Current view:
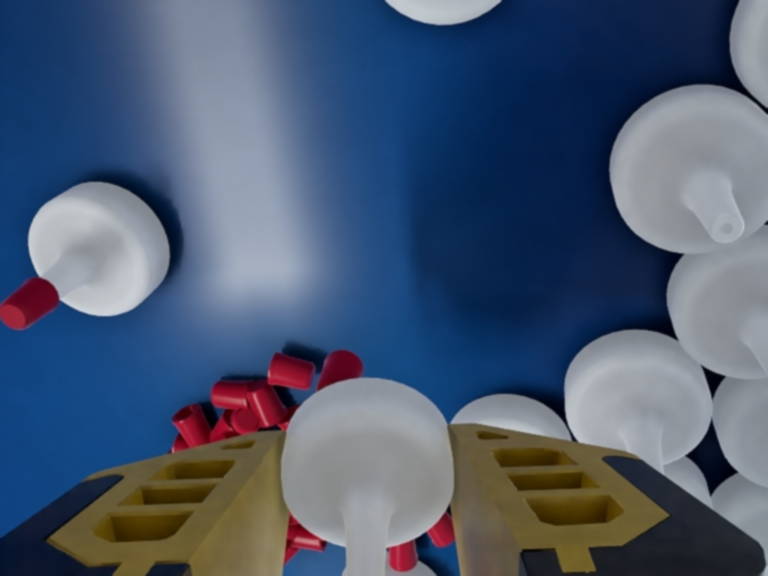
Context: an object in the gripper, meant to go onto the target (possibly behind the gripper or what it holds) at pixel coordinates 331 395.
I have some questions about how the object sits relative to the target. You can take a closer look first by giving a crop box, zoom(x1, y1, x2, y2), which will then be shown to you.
zoom(230, 286, 520, 576)
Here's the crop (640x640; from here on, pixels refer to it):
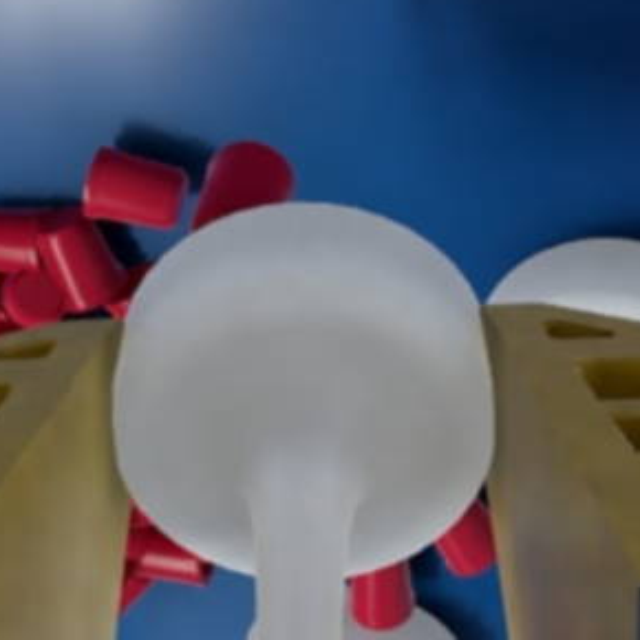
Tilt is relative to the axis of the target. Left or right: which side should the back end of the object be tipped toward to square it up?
Left
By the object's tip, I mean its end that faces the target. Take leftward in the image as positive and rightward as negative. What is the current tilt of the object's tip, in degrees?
11°
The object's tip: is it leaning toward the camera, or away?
away
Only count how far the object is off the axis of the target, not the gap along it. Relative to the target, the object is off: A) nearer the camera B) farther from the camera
B
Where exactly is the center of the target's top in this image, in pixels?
(224, 240)
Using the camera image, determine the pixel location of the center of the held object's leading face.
(305, 356)
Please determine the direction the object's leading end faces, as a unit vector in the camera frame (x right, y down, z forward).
[0.00, -0.44, 0.90]
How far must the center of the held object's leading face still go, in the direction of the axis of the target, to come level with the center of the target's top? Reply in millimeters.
6.1 mm
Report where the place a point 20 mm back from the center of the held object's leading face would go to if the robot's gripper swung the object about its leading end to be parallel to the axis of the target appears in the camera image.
(250, 519)
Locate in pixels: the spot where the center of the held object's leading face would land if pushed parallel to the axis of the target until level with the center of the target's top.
(319, 313)
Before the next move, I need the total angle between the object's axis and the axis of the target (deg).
11
